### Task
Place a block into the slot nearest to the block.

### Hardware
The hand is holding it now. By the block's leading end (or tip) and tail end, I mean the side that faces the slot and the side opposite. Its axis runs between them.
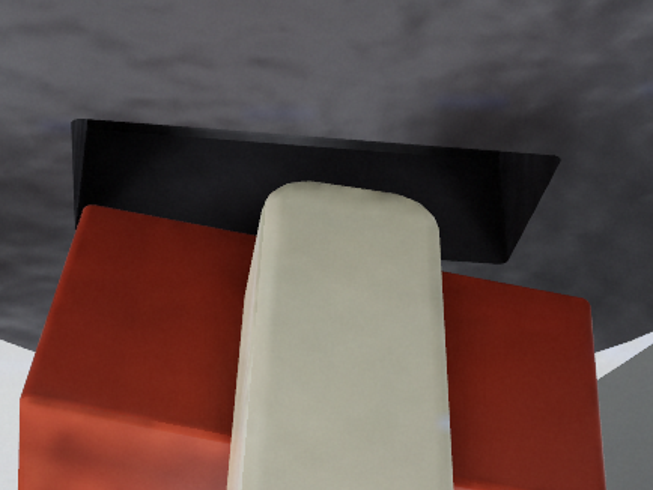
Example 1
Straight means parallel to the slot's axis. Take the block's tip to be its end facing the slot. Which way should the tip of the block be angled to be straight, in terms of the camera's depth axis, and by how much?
Toward the camera, 17°
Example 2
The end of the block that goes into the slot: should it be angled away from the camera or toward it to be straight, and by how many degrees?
Toward the camera, 17°
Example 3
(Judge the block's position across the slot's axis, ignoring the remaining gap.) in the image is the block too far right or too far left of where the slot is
too far right
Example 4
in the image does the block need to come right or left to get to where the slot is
left
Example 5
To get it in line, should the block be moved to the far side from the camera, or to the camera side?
To the far side from the camera, 2 mm.
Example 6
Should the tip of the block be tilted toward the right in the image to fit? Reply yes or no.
no
